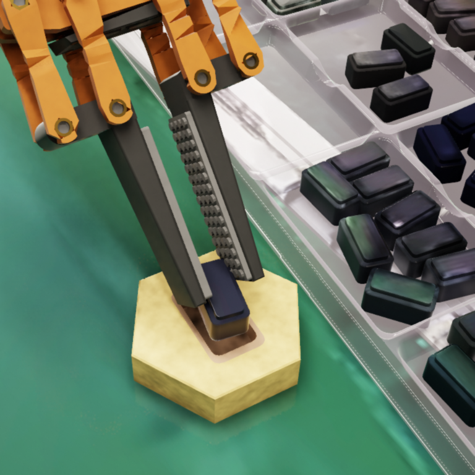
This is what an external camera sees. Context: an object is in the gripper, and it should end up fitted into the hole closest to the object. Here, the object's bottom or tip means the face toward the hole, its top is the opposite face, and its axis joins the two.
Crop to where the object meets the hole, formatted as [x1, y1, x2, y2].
[130, 270, 290, 430]
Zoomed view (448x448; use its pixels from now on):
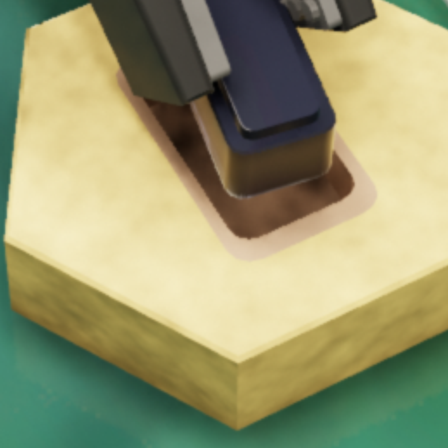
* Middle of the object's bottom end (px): (247,105)
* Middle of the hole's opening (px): (244,133)
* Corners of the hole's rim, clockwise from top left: (130,78), (248,29), (362,190), (239,245)
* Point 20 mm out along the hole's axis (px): (246,37)
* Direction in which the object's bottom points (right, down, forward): [-0.05, 0.62, 0.79]
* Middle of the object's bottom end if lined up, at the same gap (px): (244,105)
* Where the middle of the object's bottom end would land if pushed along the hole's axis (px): (247,133)

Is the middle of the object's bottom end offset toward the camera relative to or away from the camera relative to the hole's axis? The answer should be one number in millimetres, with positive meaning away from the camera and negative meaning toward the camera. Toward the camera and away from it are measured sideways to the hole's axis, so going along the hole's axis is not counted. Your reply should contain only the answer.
0.0

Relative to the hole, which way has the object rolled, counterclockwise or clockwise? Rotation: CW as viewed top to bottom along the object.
Clockwise

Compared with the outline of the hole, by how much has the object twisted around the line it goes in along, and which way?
Clockwise, 9°.

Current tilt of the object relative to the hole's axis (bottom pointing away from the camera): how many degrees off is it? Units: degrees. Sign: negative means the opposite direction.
+4

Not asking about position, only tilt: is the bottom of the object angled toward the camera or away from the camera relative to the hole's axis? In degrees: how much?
4 deg away

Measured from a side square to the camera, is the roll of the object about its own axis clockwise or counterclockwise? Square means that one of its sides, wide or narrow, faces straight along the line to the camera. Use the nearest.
Counterclockwise
